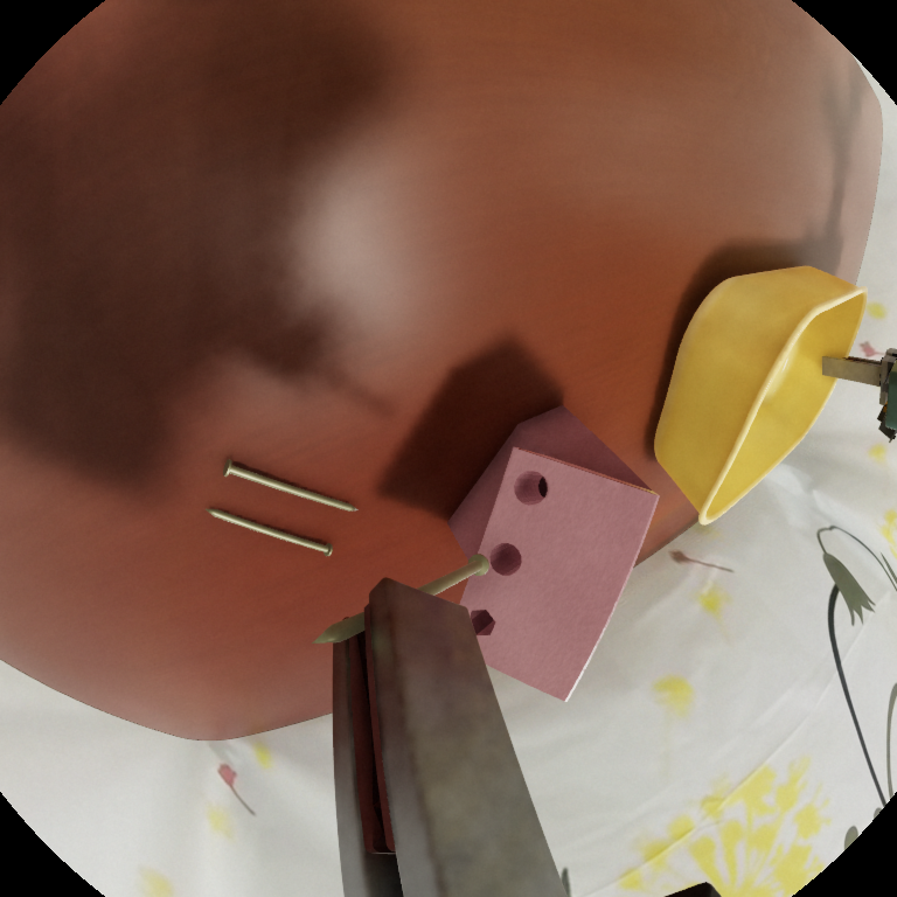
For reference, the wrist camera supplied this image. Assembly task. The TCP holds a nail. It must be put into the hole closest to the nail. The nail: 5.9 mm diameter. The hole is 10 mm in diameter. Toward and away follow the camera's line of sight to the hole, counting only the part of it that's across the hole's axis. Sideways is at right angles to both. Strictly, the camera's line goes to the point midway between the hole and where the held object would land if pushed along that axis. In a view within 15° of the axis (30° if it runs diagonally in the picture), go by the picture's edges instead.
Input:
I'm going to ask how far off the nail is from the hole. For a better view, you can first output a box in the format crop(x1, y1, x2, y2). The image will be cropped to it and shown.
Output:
crop(430, 500, 560, 630)
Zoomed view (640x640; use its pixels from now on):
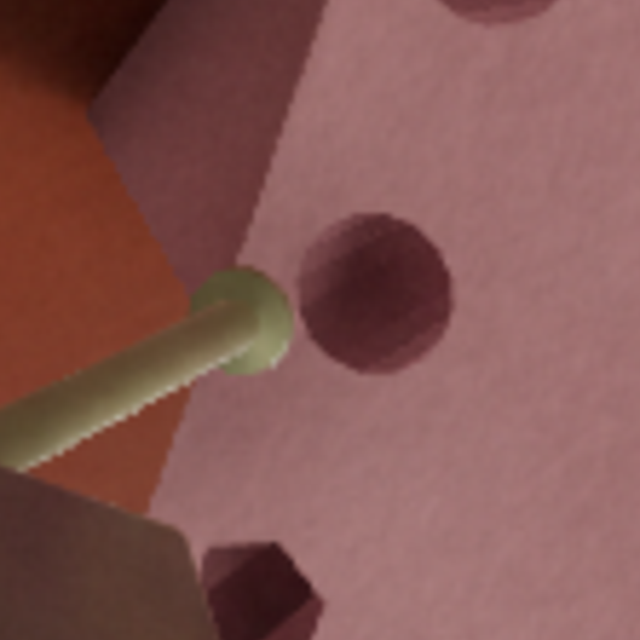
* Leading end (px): [243, 319]
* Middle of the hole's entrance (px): [373, 294]
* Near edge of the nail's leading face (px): [287, 296]
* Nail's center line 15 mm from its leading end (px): [120, 383]
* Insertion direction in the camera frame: [0.46, 0.08, 0.88]
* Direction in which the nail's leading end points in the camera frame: [0.46, 0.06, 0.88]
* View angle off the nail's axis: 26°
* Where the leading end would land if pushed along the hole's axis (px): [330, 276]
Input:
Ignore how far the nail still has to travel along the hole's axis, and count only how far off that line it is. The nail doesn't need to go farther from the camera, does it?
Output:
No, it doesn't.
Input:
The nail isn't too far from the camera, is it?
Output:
Yes, it is.
